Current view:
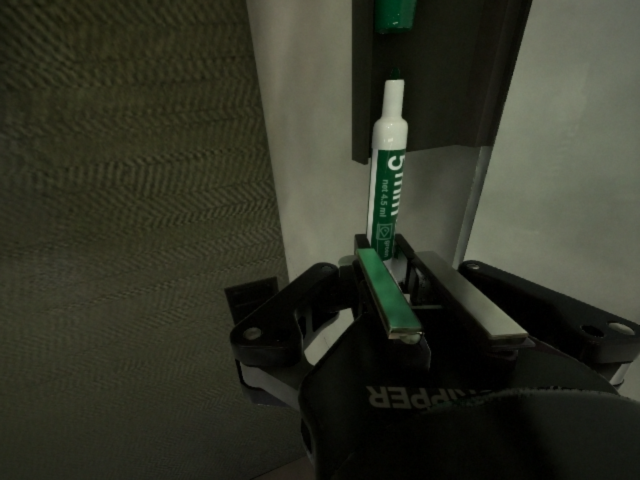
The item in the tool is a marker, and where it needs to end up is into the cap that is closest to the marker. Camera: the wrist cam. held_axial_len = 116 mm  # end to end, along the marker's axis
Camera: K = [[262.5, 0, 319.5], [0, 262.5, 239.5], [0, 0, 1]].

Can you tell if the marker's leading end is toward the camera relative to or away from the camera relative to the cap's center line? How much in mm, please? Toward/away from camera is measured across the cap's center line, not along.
Unclear from this view: probably between 3.0 mm toward and 8.0 mm away. I'd look again from closer, or from another side.

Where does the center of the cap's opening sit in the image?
(393,30)

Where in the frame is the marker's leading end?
(396,67)

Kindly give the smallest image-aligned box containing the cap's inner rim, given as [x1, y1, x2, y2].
[377, 27, 409, 33]

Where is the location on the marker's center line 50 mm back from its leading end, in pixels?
(385,175)

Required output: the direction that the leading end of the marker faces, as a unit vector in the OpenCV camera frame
[-0.03, -0.88, -0.48]

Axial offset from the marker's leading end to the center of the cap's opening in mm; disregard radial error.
13.1 mm

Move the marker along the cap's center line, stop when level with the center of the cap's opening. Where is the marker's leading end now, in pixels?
(399,31)

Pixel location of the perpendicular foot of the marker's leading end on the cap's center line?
(389,67)
